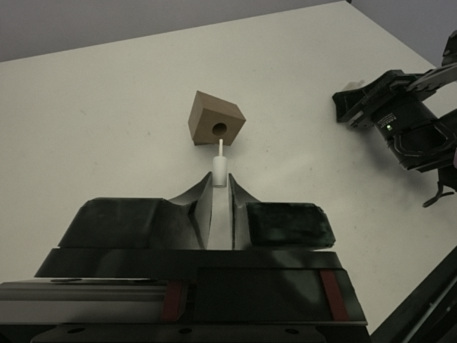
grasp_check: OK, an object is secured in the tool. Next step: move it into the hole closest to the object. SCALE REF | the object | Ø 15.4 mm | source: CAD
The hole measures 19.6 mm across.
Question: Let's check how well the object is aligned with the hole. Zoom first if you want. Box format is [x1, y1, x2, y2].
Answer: [180, 100, 280, 200]
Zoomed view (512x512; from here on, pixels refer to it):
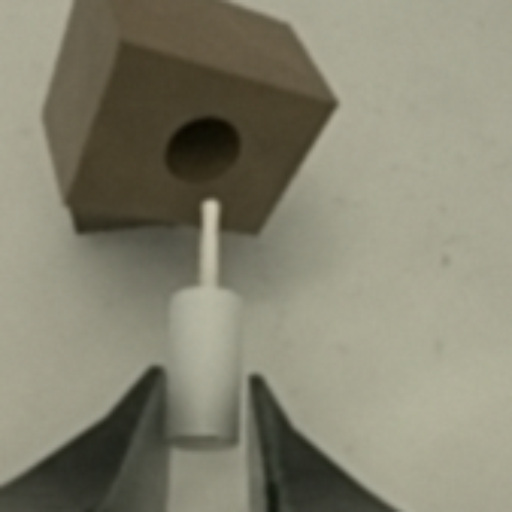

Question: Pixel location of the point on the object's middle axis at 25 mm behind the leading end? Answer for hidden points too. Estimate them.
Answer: (207, 302)

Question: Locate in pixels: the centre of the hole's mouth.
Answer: (203, 151)

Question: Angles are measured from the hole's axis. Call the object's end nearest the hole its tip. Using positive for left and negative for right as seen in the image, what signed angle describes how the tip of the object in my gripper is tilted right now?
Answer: -22°

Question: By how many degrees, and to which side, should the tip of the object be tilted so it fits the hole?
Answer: 22° to the left

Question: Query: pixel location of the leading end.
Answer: (210, 201)

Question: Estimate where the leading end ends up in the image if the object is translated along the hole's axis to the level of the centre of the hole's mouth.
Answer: (187, 144)

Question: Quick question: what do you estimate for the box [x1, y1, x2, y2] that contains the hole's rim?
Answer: [164, 116, 240, 183]

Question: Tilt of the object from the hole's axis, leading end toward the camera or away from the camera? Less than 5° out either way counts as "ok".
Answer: toward

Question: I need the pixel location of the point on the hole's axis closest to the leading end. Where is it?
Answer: (227, 207)

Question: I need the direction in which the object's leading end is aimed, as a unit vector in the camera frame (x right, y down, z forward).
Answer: [0.01, -0.95, 0.31]

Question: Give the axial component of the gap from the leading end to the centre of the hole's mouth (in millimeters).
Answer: 20.6

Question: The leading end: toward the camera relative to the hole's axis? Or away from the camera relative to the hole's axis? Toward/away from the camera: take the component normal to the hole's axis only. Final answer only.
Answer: toward
